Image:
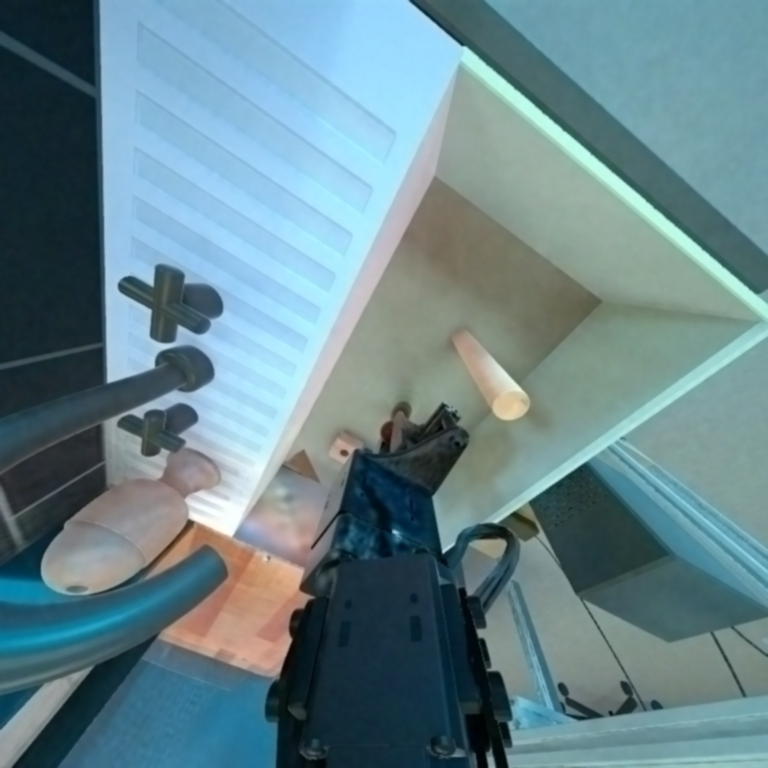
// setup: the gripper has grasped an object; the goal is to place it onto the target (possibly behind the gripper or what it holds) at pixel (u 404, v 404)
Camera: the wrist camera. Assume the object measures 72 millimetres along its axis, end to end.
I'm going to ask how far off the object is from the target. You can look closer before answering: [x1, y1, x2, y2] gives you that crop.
[350, 370, 450, 470]
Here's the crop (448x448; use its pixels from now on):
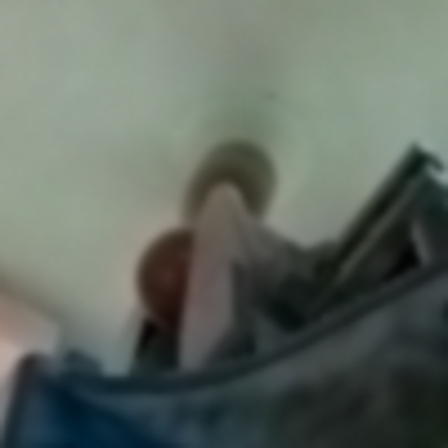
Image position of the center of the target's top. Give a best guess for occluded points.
(243, 156)
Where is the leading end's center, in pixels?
(239, 173)
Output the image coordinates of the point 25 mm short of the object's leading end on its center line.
(221, 208)
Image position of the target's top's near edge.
(247, 91)
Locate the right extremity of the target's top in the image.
(316, 161)
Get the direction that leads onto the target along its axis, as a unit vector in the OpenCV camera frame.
[0.11, -0.43, 0.90]
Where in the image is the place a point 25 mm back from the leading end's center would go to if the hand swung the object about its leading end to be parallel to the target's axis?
(235, 238)
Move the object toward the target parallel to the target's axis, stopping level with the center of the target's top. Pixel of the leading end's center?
(240, 155)
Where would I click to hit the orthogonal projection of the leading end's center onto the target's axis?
(242, 174)
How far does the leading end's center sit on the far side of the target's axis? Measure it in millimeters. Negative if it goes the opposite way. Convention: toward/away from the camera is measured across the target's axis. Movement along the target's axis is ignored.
-0.1
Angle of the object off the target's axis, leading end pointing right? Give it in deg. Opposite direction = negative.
7
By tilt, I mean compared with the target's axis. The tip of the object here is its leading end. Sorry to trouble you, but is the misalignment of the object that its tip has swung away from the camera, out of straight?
Yes
